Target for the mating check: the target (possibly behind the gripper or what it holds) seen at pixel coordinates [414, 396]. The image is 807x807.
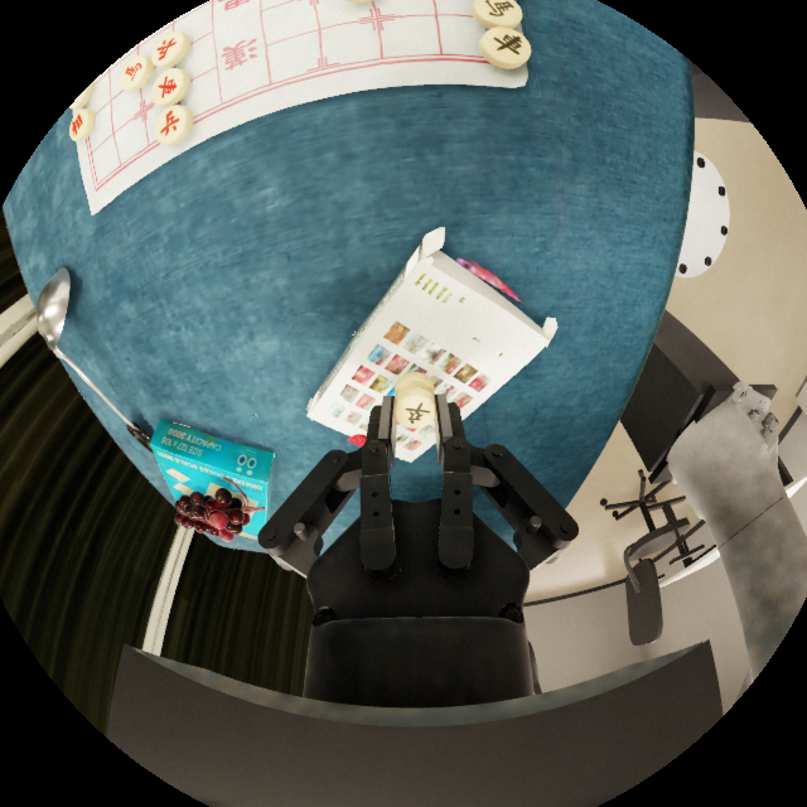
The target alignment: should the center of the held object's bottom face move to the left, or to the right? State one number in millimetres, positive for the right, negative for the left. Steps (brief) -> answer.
Leading end at x=414, y=403, target at x=414, y=396
Gap along the axis ≈ 7.4 mm
Pushed straight on, it lands at x=414, y=395
Its miss has a component of 0.1 px to the left
Scale that way ≈ 1.58 px/mm
Offset = 0.1 / 1.58 = 0.1 mm
Answer: 0.1
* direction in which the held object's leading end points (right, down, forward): [0.02, -0.60, 0.80]
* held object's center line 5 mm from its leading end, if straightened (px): x=415, y=408
